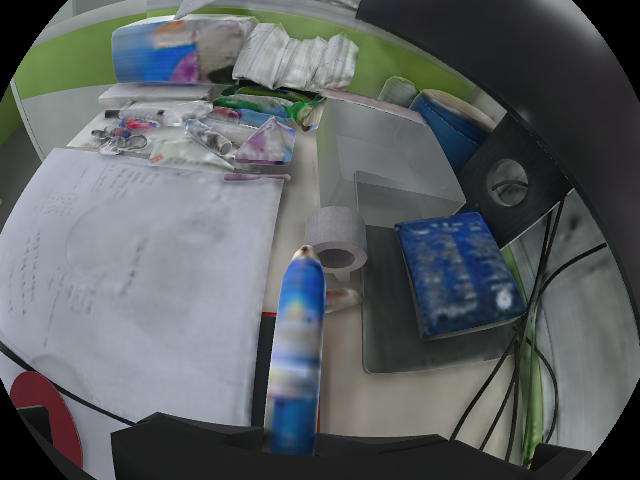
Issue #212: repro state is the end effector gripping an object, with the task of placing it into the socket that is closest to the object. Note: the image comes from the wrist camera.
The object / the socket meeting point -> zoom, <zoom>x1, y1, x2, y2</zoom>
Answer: <zoom>190, 190, 410, 410</zoom>
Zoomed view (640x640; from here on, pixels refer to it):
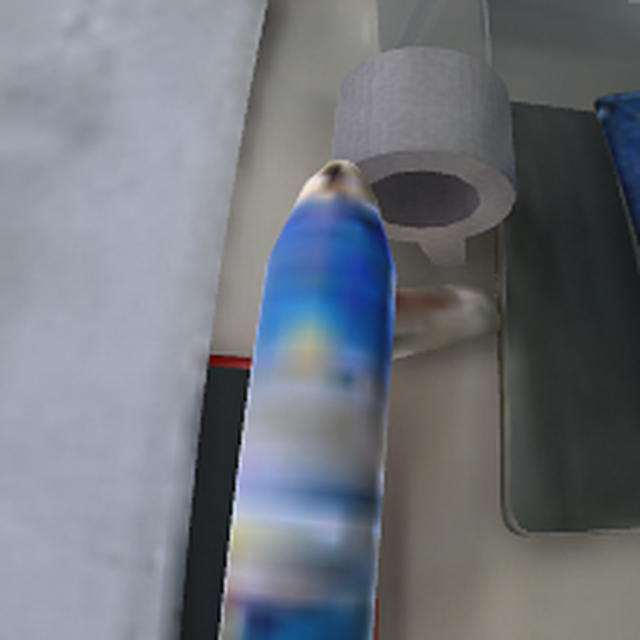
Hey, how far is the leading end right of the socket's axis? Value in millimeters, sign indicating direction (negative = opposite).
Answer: -17
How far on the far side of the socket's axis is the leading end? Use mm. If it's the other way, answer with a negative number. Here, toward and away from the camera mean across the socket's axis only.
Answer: -13
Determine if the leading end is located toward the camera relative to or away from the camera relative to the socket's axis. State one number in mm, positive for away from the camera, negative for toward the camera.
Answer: -13
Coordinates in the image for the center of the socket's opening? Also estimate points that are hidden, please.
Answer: x=421, y=201
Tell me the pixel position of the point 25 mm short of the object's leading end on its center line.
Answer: x=329, y=283
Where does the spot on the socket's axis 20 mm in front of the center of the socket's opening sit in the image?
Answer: x=419, y=287
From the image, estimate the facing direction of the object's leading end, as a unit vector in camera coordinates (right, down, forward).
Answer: [0.07, -0.83, 0.56]
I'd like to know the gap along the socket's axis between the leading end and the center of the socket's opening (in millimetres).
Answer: 1 mm
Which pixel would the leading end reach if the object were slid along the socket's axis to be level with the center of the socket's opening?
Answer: x=342, y=164
